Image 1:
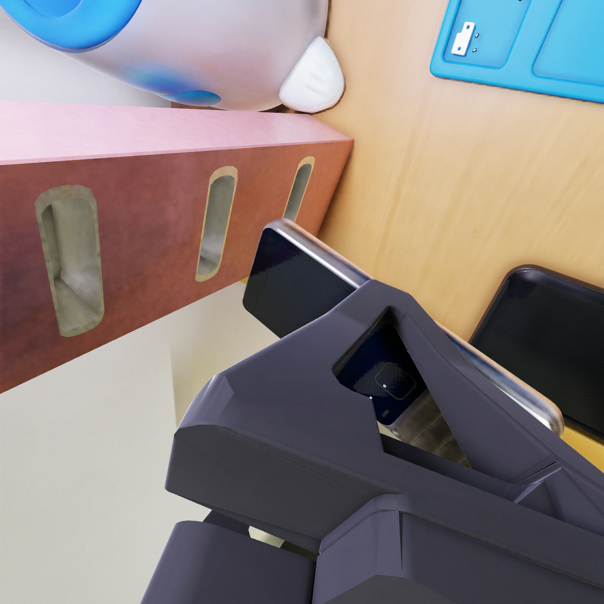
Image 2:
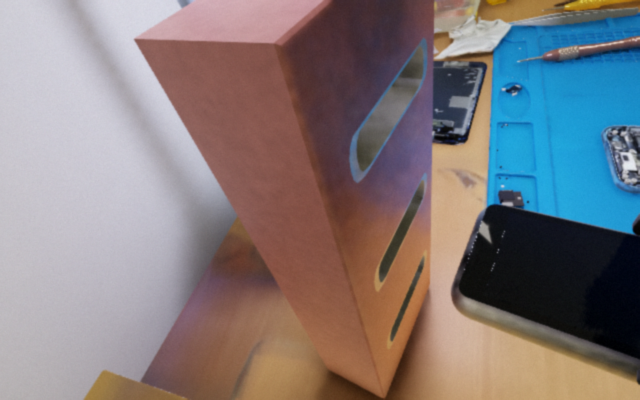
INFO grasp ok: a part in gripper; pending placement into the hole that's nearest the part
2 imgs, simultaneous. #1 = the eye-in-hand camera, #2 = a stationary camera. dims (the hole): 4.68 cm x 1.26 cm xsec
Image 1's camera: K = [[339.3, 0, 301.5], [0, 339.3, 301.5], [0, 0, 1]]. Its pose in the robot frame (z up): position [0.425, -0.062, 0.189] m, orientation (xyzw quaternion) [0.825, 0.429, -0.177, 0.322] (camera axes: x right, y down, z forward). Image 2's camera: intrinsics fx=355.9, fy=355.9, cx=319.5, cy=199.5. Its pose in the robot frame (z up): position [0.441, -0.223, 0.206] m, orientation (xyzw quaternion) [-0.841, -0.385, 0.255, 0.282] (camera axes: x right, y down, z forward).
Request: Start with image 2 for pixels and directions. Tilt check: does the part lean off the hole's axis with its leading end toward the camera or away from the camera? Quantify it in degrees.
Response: Away, 1 deg

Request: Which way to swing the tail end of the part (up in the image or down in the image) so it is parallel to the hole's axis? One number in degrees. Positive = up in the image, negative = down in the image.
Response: 0

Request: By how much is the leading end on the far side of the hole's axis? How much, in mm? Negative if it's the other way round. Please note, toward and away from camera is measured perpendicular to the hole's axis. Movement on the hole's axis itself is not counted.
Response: 0.4

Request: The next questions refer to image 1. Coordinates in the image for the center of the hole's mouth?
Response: (215, 229)

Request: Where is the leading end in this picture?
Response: (256, 261)

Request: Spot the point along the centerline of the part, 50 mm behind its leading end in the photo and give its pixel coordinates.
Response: (357, 338)

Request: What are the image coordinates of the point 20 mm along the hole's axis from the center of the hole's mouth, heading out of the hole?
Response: (250, 255)

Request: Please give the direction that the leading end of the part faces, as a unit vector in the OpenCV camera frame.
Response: [-0.76, -0.59, 0.29]

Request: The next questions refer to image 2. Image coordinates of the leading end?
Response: (464, 250)

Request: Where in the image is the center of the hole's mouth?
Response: (403, 228)

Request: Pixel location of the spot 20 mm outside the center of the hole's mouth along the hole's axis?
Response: (458, 243)

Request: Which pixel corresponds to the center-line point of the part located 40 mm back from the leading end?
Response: (605, 292)

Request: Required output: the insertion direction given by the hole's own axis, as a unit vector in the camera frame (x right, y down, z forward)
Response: [-0.85, -0.23, 0.47]

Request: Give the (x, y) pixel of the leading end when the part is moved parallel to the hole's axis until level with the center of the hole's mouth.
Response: (402, 232)

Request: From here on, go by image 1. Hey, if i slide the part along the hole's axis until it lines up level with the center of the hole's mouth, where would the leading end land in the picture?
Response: (217, 231)

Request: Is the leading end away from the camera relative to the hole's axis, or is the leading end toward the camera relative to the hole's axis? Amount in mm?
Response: Away, 1.9 mm

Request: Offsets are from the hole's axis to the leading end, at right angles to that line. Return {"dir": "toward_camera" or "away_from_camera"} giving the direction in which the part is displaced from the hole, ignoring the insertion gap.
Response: {"dir": "away_from_camera"}

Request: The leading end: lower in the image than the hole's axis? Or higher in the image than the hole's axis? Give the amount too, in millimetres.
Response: Lower, 0.2 mm
